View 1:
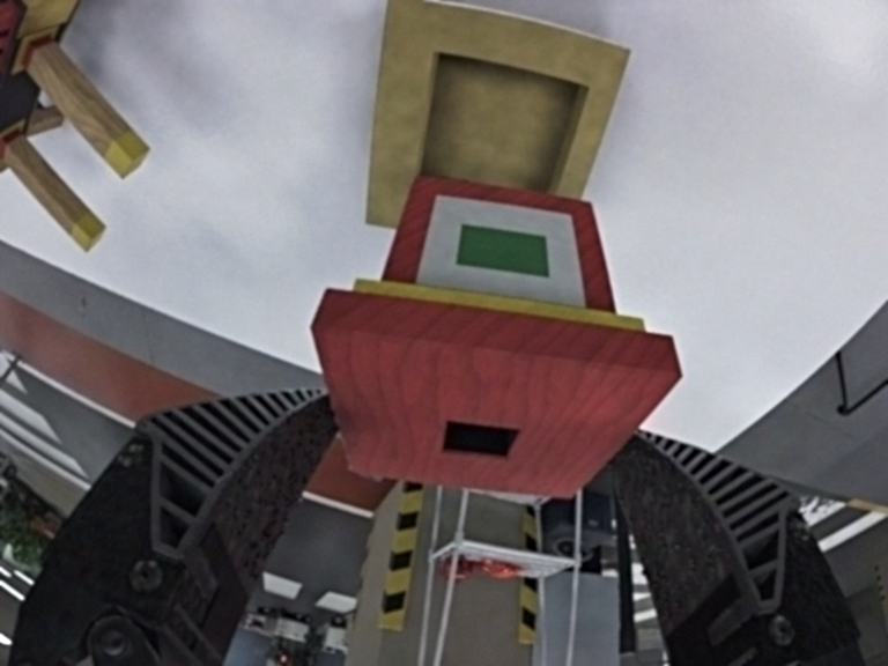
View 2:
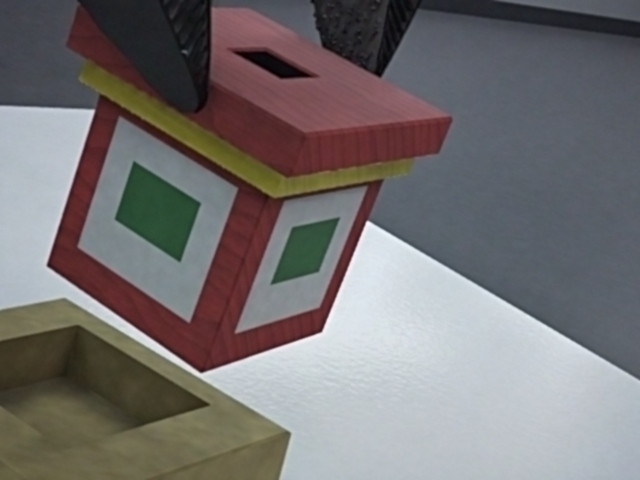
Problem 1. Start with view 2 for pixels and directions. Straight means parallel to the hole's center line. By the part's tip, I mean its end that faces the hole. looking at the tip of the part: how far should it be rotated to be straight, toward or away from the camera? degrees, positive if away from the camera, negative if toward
-4°
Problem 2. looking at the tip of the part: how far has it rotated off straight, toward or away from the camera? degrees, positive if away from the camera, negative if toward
+4°
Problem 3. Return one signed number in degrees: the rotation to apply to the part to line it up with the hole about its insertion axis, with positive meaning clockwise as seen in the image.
4
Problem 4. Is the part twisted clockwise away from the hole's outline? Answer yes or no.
No
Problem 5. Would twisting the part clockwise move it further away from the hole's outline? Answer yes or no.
No
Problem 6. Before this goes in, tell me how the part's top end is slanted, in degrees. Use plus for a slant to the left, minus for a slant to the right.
-6°
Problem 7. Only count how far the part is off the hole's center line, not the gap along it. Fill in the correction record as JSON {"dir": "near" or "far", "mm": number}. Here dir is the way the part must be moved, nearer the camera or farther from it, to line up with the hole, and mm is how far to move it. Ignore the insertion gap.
{"dir": "far", "mm": 14.7}
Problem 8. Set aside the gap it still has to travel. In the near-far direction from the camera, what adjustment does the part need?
Move it farther from the camera.
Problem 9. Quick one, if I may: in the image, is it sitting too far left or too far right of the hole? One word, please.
right
